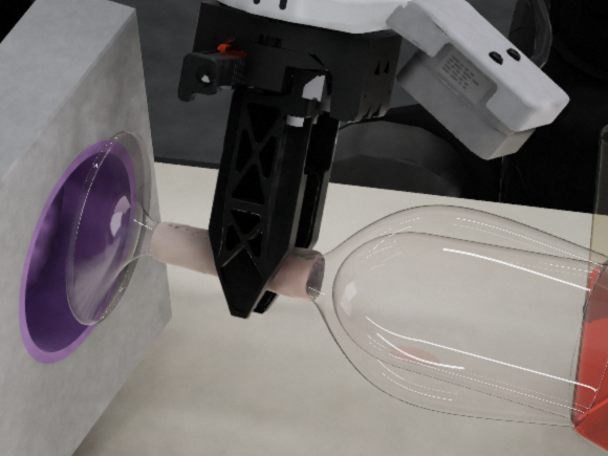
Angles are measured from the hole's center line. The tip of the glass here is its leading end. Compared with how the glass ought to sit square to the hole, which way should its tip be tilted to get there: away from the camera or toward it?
Away from the camera
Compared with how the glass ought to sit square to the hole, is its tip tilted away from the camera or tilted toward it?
Toward it
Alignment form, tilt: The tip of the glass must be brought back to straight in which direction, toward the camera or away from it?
The tip must be brought back 4° away from the camera.
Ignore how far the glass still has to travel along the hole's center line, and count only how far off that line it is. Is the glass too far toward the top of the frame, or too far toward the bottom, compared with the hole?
Too far toward the top
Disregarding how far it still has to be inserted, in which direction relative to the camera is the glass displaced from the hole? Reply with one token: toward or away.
away
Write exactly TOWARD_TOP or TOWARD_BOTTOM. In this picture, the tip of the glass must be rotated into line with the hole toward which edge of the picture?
TOWARD_TOP
